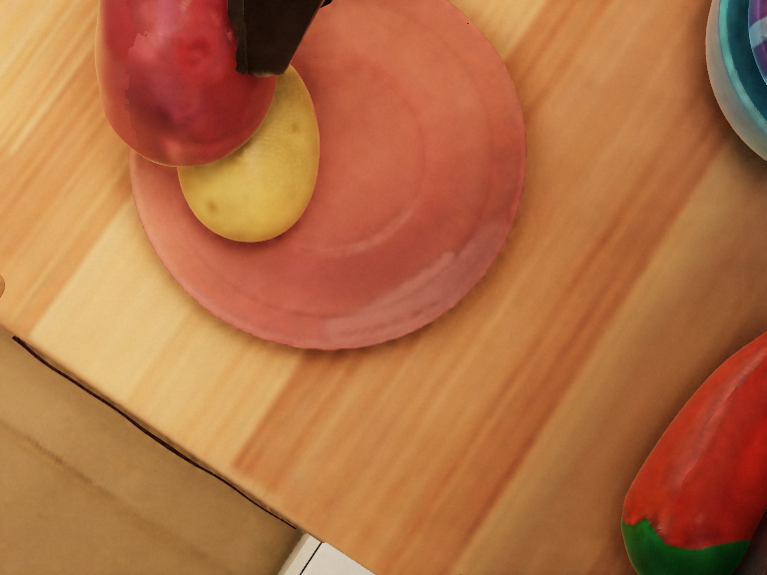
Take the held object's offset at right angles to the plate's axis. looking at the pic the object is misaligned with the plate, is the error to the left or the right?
to the left
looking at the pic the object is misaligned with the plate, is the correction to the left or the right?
to the right
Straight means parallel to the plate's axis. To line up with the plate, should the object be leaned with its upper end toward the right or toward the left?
Its upper end should be leaned toward the left.
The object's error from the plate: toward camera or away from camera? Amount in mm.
Away from camera, 12 mm.
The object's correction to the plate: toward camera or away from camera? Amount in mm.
Toward camera, 12 mm.
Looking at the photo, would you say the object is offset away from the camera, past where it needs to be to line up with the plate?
Yes
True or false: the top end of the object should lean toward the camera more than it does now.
True
